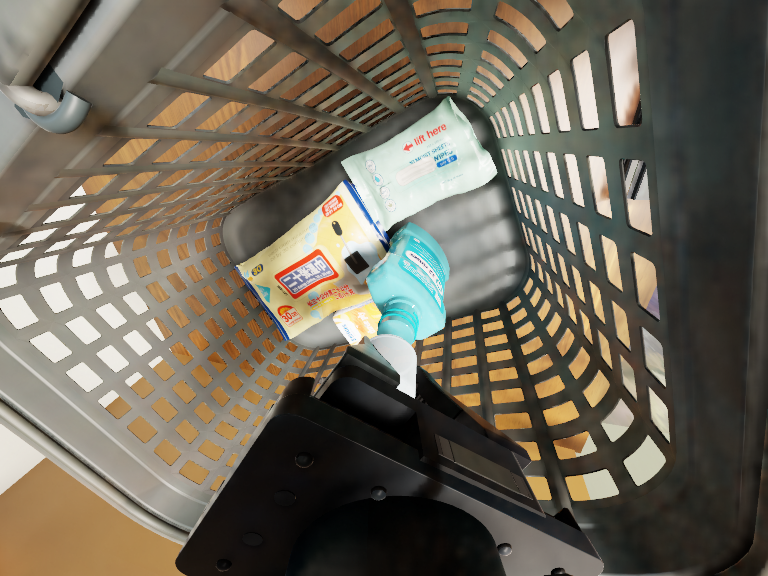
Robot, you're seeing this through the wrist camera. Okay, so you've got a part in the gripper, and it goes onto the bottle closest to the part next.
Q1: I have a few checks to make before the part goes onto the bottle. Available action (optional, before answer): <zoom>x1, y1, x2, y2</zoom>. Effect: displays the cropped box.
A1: <zoom>340, 290, 450, 400</zoom>
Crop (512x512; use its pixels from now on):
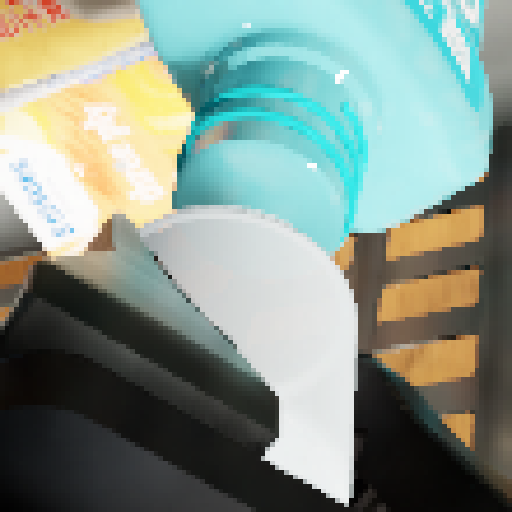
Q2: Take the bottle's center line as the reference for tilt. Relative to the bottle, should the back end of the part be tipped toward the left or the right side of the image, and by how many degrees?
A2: Toward the left side, 8 degrees
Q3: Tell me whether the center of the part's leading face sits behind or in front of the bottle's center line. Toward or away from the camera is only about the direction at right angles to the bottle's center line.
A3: in front
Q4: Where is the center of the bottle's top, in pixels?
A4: (255, 216)
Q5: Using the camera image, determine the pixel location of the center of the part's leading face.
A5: (224, 295)
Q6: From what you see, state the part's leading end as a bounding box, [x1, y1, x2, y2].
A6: [111, 205, 339, 377]
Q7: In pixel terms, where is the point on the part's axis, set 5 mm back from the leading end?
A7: (221, 322)
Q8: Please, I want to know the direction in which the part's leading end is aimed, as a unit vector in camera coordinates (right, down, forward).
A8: [0.10, -0.49, 0.86]
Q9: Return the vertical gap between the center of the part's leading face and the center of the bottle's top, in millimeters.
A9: 24 mm
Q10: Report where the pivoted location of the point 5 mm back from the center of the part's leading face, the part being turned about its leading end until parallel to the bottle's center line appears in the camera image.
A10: (215, 321)
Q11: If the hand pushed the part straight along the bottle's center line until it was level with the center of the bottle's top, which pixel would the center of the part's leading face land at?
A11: (260, 186)
